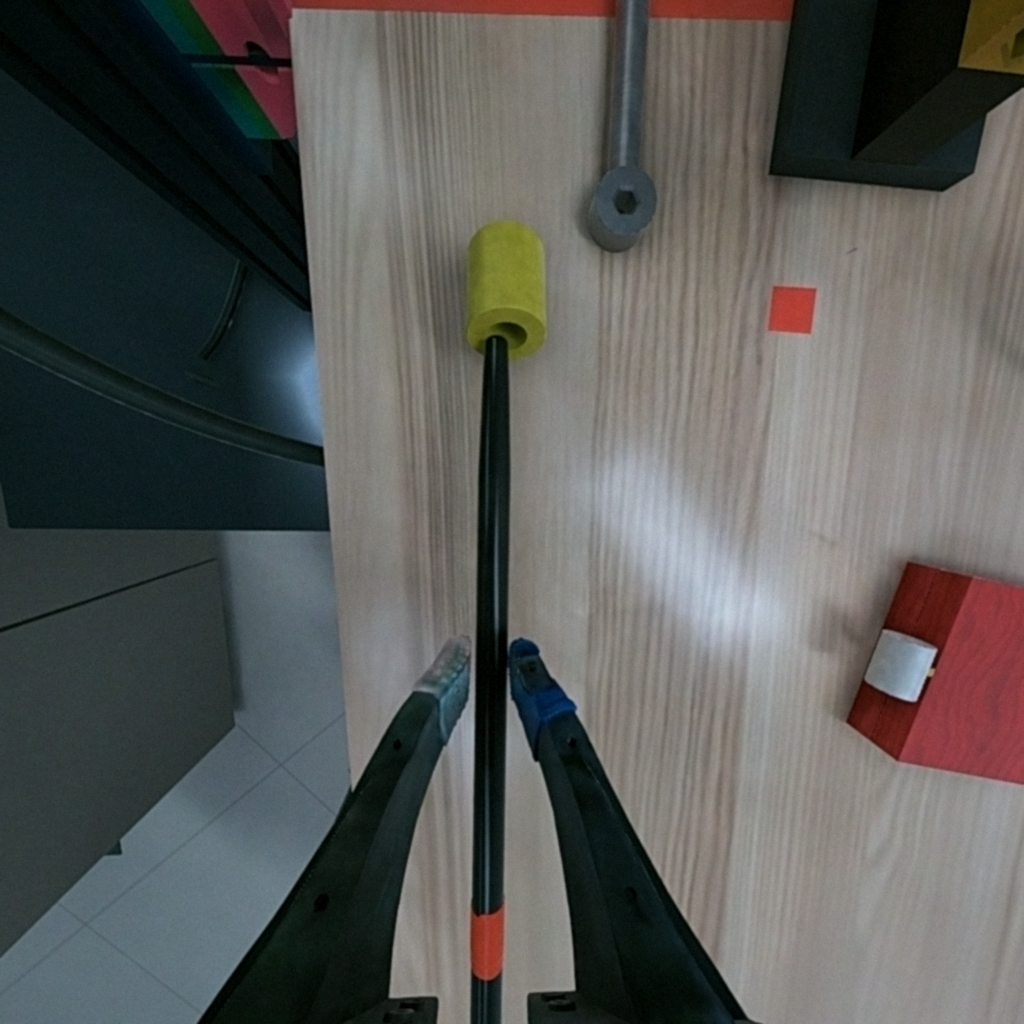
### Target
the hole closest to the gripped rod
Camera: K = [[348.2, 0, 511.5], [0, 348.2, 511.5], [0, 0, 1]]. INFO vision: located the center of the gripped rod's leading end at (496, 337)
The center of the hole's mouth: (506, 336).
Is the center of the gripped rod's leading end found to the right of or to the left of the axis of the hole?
left

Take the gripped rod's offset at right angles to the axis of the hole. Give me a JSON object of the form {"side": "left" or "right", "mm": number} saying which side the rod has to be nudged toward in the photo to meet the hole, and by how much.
{"side": "right", "mm": 3.2}

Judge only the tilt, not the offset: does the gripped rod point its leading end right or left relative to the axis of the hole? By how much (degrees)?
1° right

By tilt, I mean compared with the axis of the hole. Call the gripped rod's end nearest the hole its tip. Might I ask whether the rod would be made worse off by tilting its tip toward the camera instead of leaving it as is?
Yes

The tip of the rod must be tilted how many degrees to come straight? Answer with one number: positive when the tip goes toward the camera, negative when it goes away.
-12°
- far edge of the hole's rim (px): (506, 350)
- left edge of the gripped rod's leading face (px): (485, 336)
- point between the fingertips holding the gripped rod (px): (492, 624)
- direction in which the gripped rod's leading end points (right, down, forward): [0.02, -1.00, -0.03]

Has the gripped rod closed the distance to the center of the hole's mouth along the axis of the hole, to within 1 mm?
yes
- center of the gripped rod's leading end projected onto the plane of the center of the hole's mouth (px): (496, 336)
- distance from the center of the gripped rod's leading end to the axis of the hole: 3.2 mm
